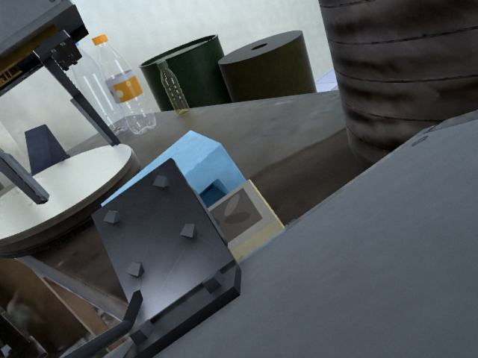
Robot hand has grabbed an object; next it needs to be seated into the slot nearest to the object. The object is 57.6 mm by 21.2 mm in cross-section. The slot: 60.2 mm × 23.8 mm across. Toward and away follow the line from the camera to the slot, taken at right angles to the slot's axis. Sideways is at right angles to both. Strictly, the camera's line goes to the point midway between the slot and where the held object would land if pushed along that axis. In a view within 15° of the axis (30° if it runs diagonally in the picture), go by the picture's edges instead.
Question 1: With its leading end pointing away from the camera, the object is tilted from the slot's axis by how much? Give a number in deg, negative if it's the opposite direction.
4
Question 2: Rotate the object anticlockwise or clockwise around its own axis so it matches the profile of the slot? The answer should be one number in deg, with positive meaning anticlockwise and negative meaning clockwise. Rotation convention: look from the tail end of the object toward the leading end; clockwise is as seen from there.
-1
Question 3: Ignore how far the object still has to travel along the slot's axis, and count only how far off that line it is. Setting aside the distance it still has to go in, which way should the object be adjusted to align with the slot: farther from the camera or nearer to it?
Nearer
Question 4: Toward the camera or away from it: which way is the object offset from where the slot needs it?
Away
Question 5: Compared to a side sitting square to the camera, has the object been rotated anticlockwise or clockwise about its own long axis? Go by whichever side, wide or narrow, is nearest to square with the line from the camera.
Anticlockwise
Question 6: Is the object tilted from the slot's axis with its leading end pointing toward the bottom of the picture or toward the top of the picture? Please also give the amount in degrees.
Up, 14°
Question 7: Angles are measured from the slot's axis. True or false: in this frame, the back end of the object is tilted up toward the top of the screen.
False
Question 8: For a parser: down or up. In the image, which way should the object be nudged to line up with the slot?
down
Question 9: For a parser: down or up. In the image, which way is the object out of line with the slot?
up
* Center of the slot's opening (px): (195, 216)
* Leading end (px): (222, 213)
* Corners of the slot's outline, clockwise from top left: (152, 235), (218, 177), (234, 199), (173, 255)
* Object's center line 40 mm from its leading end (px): (237, 246)
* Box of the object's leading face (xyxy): [179, 177, 264, 247]
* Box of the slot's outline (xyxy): [152, 177, 234, 255]
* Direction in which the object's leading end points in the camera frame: [-0.26, -0.40, 0.88]
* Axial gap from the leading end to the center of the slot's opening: 18.9 mm
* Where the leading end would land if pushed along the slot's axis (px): (211, 204)
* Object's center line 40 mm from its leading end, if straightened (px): (252, 238)
